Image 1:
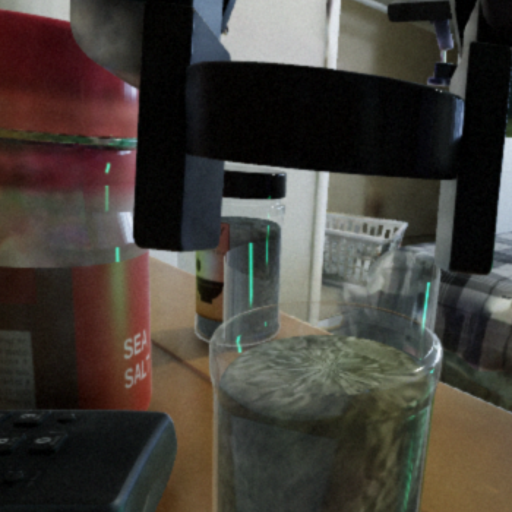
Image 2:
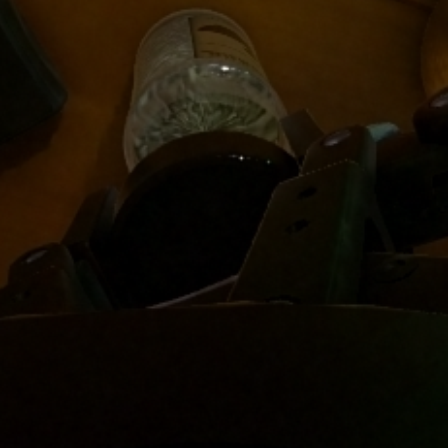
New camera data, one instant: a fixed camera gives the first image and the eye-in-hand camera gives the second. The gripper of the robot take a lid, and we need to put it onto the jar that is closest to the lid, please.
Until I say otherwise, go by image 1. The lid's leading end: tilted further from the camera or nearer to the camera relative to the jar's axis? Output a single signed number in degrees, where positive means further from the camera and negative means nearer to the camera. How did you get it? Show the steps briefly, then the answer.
If it were straight, the lid would be seen about 87° from end-on
It's seen about 88° from end-on
Its tail end leans 88 - 87 = 1° further from the camera, so its leading end points nearer to the camera
Final answer: -1
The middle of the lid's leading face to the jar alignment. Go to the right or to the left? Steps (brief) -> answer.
Leading end at (329, 165), jar at (332, 332)
Gap along the axis ≈ 32.1 mm
Pushed straight on, it lands at (319, 339)
Its miss has a component of 12.5 px to the left
Scale that way ≈ 5.31 px/mm
Offset = 12.5 / 5.31 = 2.4 mm
Final answer: right
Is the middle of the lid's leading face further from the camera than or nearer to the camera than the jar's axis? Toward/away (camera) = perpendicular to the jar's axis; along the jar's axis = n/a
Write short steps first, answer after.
Image 1: leading end at (329, 165), jar at (332, 332)
Image 2: leading end at (217, 224), jar at (208, 146)
Let g be the gap along the axis, d the offset away from image 1's camera, and s the offset to the right in image 1
s ≈ -2.4 mm
In image 1 it looks 28.4 mm out along the axis: 0.93 g + 0.36 d = 28.4
In image 2 it looks 17.2 mm out along the axis: 0.41 g - 0.86 d - 0.3 s = 17.2
Solving: g = 32.0 mm, d = -3.9 mm
Final answer: nearer
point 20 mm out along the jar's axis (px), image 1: (338, 231)
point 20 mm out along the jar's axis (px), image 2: (214, 180)
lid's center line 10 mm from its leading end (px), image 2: (220, 248)
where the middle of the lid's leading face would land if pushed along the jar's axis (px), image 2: (207, 162)
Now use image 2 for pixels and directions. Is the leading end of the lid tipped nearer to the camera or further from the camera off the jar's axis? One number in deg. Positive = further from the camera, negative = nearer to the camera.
+1
